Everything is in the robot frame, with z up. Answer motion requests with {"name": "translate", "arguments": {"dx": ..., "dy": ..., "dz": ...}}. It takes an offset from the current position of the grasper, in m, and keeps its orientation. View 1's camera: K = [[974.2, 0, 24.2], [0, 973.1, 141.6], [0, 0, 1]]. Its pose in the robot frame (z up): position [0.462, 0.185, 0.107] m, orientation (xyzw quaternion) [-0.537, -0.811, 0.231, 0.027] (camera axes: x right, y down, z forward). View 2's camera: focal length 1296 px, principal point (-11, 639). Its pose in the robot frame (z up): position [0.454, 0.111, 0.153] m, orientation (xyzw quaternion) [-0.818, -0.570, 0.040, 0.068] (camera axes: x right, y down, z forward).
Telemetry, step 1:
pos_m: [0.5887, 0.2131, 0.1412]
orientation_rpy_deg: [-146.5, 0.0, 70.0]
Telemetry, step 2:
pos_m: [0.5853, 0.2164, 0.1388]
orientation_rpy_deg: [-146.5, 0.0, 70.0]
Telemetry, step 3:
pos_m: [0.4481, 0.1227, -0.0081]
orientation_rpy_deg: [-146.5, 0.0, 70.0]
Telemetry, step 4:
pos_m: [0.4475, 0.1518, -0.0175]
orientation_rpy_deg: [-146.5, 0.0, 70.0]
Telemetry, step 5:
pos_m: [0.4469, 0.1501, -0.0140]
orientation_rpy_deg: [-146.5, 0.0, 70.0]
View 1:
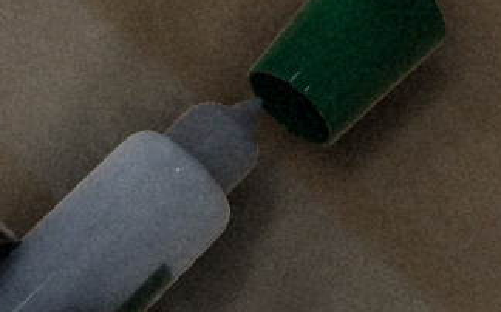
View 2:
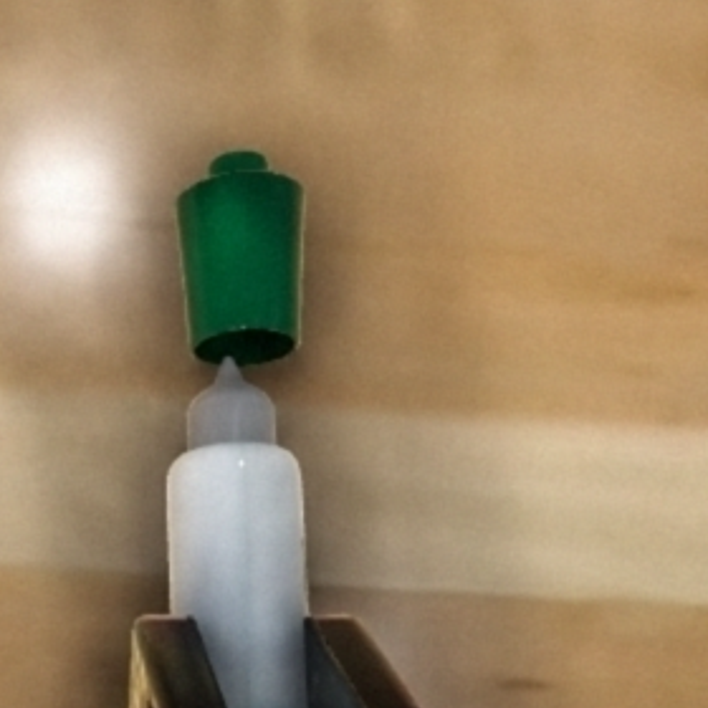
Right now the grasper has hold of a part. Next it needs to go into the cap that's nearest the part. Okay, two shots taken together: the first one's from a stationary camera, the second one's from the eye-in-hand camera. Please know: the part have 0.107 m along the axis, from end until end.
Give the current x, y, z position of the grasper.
[0.4469, 0.1501, -0.0140]
